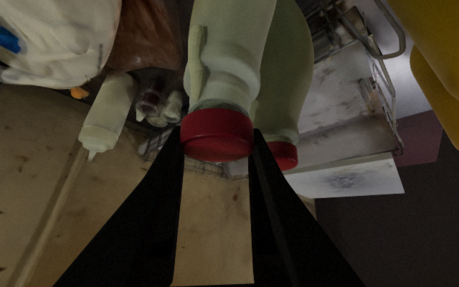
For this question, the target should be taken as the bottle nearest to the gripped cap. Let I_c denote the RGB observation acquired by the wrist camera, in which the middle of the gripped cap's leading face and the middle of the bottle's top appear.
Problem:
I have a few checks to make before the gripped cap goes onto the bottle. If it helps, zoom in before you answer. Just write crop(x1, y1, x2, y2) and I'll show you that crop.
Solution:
crop(150, 60, 270, 180)
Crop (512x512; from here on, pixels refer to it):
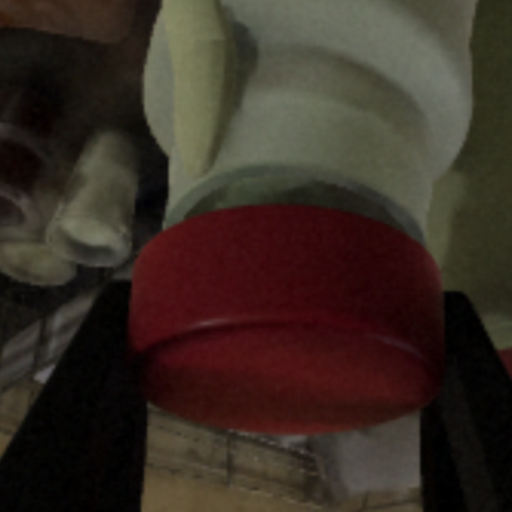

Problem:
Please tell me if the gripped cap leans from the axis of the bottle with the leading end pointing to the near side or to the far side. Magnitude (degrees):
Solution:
3° to the near side

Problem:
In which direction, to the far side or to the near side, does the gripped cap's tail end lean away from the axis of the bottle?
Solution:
Far side

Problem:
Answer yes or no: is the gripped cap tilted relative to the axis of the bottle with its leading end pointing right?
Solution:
No

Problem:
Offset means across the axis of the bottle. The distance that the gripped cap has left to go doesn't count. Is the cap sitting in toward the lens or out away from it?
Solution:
out

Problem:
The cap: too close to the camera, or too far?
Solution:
Too far
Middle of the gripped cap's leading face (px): [289, 290]
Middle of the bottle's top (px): [290, 251]
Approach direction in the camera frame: [0.05, -0.90, 0.44]
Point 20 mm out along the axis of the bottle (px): [277, 397]
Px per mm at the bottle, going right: 7.9
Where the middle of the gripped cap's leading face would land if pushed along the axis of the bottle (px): [292, 259]
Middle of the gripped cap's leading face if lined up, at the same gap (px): [287, 282]
